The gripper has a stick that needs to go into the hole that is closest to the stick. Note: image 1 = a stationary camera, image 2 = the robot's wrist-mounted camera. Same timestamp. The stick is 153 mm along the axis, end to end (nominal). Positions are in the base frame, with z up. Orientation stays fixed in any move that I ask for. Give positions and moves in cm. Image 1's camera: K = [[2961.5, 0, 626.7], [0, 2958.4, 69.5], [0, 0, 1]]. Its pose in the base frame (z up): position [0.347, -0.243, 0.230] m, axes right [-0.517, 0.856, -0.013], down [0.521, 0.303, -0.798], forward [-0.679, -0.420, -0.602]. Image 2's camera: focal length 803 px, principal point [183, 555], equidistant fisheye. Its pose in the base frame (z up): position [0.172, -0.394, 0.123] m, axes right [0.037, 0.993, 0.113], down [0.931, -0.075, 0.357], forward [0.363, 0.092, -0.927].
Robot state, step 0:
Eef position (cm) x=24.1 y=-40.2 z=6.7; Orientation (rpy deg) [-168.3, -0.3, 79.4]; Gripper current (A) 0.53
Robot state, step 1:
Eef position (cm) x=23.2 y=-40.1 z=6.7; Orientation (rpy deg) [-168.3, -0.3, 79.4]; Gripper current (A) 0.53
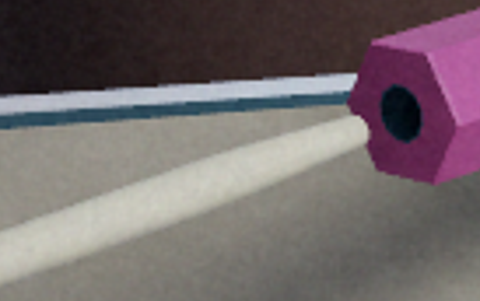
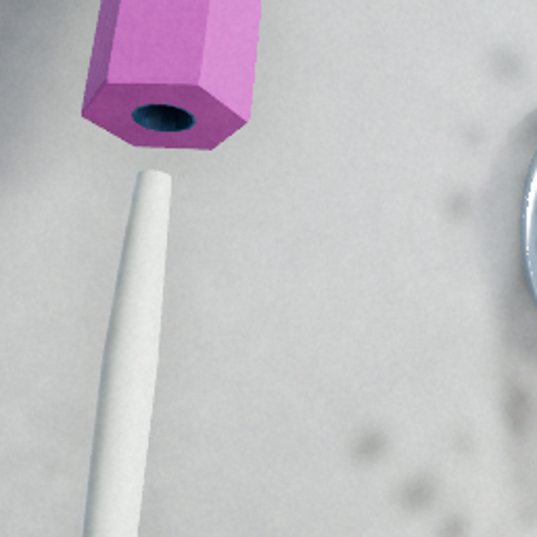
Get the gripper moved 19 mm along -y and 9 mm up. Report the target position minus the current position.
x=0.0 y=-1.9 z=0.9
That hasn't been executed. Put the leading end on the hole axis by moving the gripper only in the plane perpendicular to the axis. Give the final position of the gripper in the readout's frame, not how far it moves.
x=23.2 y=-40.1 z=6.7
